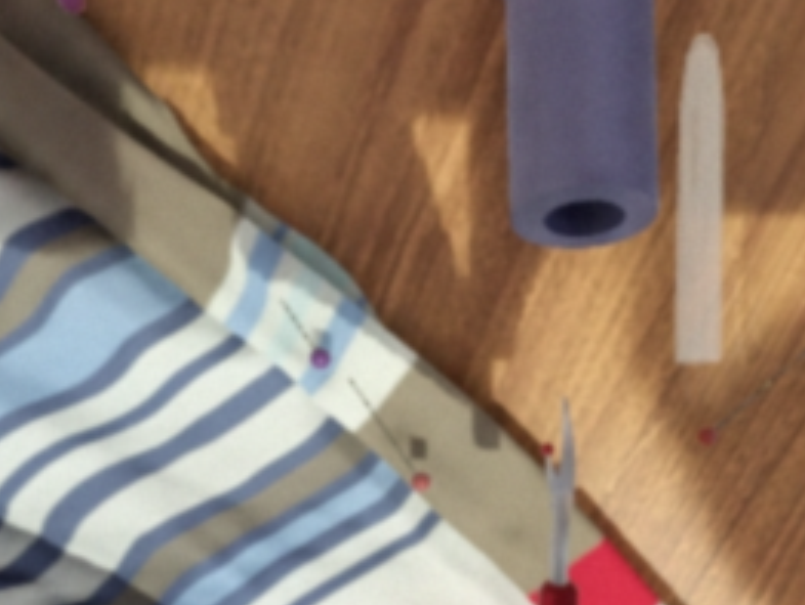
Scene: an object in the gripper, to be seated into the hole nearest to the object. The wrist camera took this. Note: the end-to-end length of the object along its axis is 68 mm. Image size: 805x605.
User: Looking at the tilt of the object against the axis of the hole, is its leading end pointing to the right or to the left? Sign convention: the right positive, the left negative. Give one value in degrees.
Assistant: 3
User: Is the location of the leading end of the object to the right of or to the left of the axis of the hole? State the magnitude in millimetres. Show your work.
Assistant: Leading end at (565, 396), hole at (583, 219)
Gap along the axis ≈ 25.5 mm
Pushed straight in, it lands at (562, 215)
Its miss has a component of 21.5 px to the left
Scale that way ≈ 7.11 px/mm
Offset = 21.5 / 7.11 = 3.0 mm
Answer: 3.0 mm left
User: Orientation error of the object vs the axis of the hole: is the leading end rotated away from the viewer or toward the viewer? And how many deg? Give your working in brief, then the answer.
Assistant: If it were straight, the object would be seen about 80° from end-on
It's seen about 95° from end-on
Its tail end leans 95 - 80 = 15° away from the viewer, so its leading end points toward the viewer
Answer: 15 degrees toward
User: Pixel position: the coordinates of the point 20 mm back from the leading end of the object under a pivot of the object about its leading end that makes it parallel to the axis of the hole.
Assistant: (568, 539)
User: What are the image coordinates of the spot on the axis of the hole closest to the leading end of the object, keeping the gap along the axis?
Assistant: (587, 397)
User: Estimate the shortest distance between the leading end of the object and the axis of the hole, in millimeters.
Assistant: 3.5
